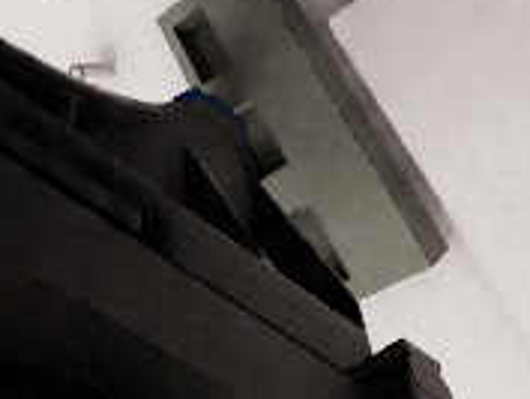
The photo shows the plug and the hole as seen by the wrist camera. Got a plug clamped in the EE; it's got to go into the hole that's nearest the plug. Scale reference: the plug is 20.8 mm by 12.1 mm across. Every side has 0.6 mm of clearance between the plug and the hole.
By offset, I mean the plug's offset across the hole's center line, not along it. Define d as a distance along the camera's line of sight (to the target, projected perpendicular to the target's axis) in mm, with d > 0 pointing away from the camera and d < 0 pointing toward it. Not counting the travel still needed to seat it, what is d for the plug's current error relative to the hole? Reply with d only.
5.5
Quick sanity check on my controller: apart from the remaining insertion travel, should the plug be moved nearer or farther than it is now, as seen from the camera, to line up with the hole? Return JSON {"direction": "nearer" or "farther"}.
{"direction": "nearer"}
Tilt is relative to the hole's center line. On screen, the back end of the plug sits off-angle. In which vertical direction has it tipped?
Down
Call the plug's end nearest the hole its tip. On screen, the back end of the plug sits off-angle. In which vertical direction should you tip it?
Up
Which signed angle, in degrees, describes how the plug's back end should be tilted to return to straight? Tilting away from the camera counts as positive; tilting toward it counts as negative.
+9°
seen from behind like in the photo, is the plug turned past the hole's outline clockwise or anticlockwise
anticlockwise
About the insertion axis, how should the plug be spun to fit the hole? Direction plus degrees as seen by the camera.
CW 14°
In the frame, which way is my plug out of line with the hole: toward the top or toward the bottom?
top
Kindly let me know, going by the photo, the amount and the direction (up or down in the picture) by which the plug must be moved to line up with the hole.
Down, 8.3 mm
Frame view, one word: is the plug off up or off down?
up
